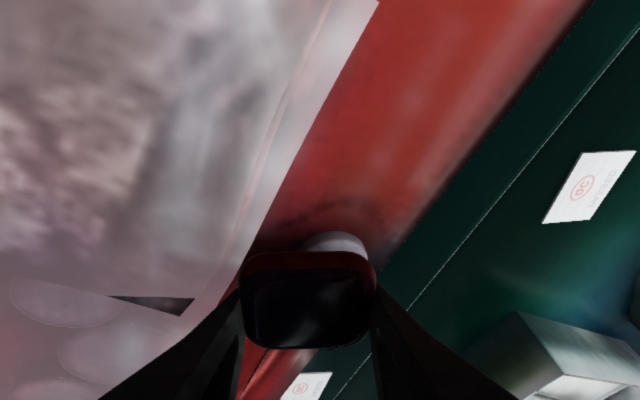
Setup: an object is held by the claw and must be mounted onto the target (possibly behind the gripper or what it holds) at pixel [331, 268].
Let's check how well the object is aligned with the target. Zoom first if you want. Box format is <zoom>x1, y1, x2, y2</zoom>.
<zoom>180, 180, 400, 400</zoom>
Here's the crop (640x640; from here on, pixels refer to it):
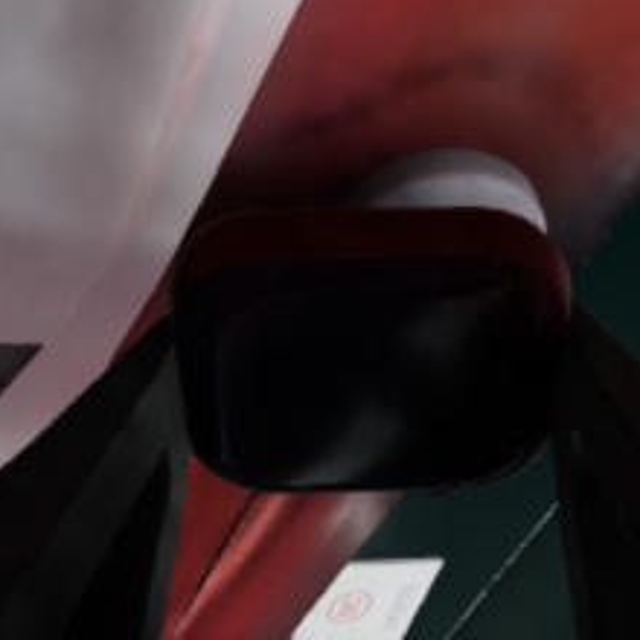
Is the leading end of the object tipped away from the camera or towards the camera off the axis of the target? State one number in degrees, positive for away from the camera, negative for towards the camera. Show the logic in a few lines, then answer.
If it were straight, the object would be seen about 52° from end-on
It's seen about 46° from end-on
Its back end leans 52 - 46 = 6° towards the camera, so its leading end points away from the camera
Answer: +6
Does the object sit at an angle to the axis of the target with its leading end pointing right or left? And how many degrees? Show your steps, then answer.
Leading end at (370, 315)
10 mm back along its center line: (371, 382)
If it were straight, that would be at (384, 386)
The difference has a component of 11.3 px left
At about 9.01 px/mm, that's 11.3 / 9.01 = 1.3 mm
Its back end leans asin(1.3 / 10) = 7° that way, so its leading end points right
Answer: right, 7°
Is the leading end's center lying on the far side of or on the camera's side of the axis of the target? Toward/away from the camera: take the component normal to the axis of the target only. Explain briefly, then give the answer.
Leading end at (370, 315), target at (441, 257)
Gap along the axis ≈ 12.2 mm
Pushed straight on, it lands at (357, 241)
Its miss has a component of 36.1 px towards the camera
Scale that way ≈ 5.1 px/mm
Offset = 36.1 / 5.1 = 7.1 mm
Answer: camera's side
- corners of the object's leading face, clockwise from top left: (189, 199), (549, 197), (522, 412), (216, 417)
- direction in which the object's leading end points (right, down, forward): [-0.04, -0.52, 0.86]
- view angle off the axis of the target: 49°
